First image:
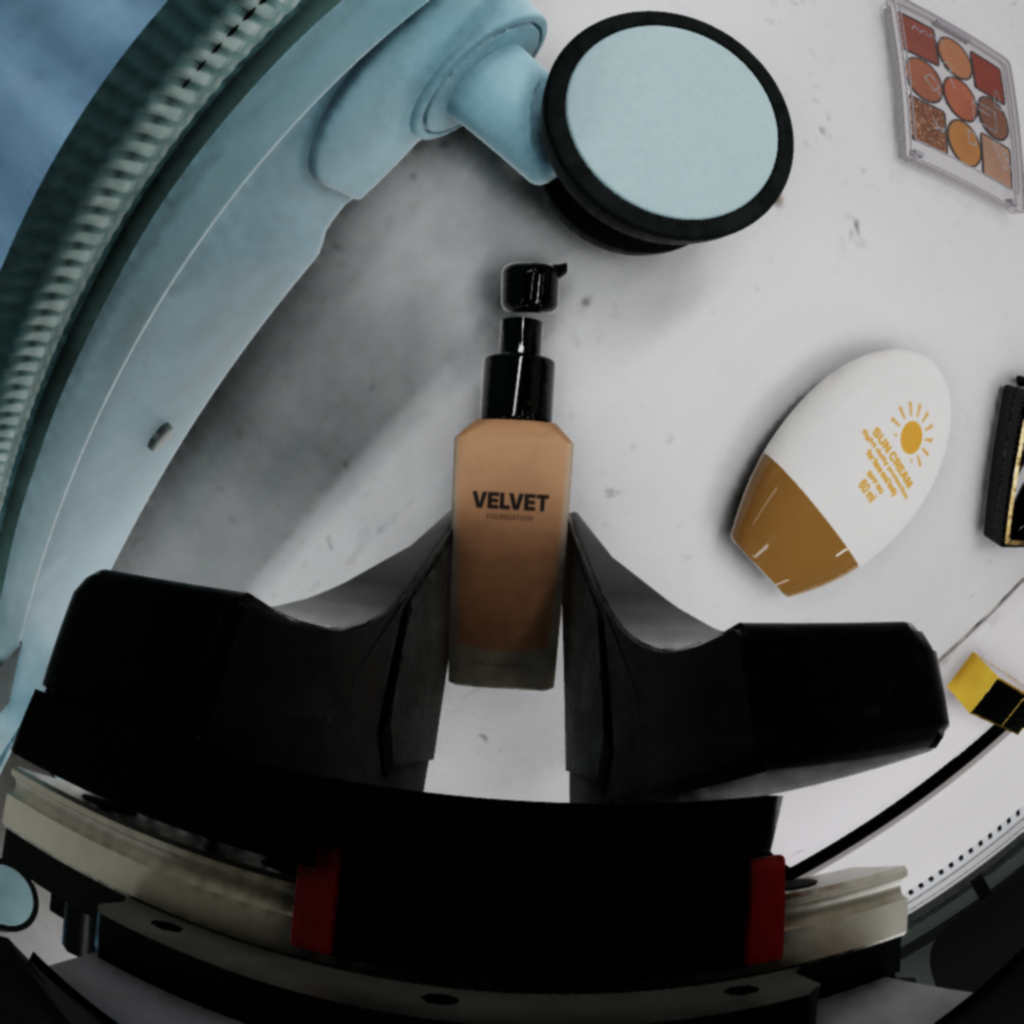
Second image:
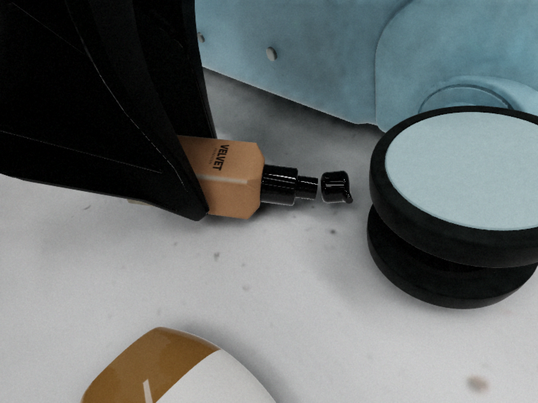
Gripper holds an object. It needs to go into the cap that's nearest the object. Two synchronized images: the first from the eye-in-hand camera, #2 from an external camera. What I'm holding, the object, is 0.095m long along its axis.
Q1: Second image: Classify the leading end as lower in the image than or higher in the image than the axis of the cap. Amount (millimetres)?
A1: lower, 0.1 mm
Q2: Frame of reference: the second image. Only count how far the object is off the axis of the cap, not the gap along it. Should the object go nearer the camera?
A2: Yes
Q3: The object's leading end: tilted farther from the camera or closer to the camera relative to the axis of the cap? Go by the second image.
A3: farther
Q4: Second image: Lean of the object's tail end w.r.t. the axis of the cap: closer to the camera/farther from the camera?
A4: closer
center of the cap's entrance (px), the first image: (529, 312)
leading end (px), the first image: (521, 322)
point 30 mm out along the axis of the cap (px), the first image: (525, 422)
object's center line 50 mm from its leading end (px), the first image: (511, 510)
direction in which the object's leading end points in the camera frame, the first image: [0.05, -0.99, -0.10]
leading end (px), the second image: (315, 188)
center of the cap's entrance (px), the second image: (321, 187)
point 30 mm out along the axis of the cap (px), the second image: (261, 193)
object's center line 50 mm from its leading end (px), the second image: (216, 176)
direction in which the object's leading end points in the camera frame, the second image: [0.99, 0.12, -0.04]
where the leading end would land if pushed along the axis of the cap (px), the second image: (321, 188)
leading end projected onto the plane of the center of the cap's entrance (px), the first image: (522, 311)
